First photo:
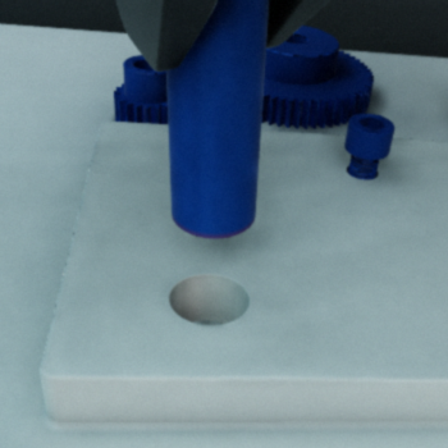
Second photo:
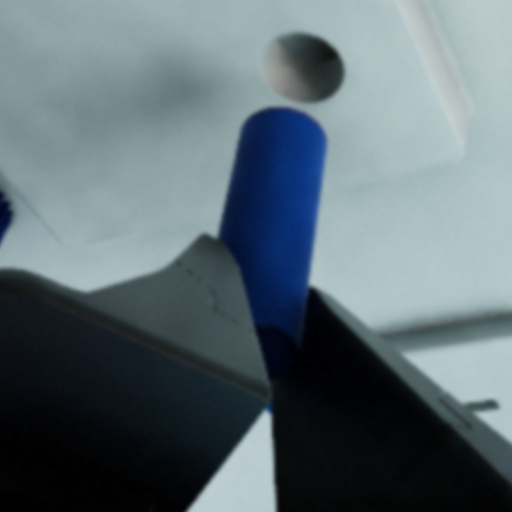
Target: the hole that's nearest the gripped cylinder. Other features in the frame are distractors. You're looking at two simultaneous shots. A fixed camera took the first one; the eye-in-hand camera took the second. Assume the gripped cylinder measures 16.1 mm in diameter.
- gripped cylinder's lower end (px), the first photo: (213, 214)
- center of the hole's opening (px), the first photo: (209, 298)
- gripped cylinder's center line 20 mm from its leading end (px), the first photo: (215, 121)
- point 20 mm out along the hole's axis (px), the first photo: (213, 219)
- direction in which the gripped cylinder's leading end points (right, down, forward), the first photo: [-0.09, 0.73, 0.68]
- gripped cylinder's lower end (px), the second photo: (283, 139)
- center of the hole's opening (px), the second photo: (301, 69)
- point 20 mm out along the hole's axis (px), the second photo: (283, 135)
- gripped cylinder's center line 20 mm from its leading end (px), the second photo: (270, 217)
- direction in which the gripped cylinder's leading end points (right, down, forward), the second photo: [0.11, -0.76, 0.64]
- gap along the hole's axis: 21.2 mm
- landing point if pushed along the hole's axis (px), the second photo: (303, 68)
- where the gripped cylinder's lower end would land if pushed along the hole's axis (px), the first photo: (209, 299)

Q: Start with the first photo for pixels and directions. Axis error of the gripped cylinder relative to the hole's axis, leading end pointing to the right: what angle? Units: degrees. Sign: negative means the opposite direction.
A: 2

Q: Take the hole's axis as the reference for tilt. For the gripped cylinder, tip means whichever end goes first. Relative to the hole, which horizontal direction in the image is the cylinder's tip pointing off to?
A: Right

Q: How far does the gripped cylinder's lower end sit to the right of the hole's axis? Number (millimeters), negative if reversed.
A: 0.1

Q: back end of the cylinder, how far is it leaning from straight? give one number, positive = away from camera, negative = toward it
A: -3°

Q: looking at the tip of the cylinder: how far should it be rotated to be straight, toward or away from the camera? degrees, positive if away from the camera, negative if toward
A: -3°
